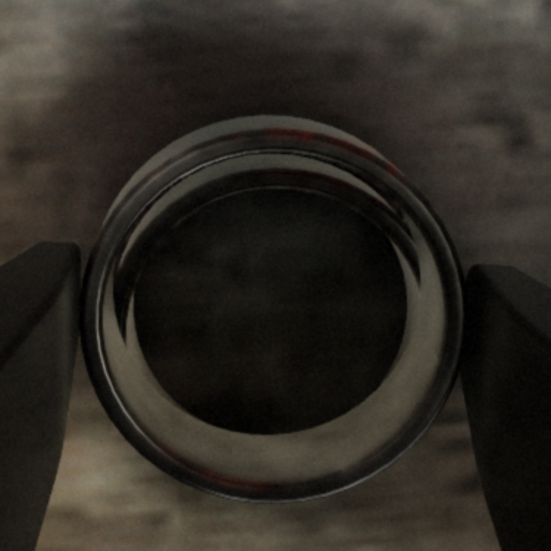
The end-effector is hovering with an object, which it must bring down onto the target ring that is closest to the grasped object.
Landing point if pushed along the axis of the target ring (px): [265, 284]
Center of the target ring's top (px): [276, 338]
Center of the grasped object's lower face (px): [266, 289]
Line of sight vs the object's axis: 16.1°
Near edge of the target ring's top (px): [241, 170]

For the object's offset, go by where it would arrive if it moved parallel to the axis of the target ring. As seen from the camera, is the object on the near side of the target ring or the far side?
near

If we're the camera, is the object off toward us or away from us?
toward us
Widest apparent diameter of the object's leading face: 353 px
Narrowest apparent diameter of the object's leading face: 339 px
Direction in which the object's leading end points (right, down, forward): [0.01, -0.16, 0.99]
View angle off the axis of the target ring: 18.0°
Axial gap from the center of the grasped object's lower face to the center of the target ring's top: 2 mm
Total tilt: 0.7°
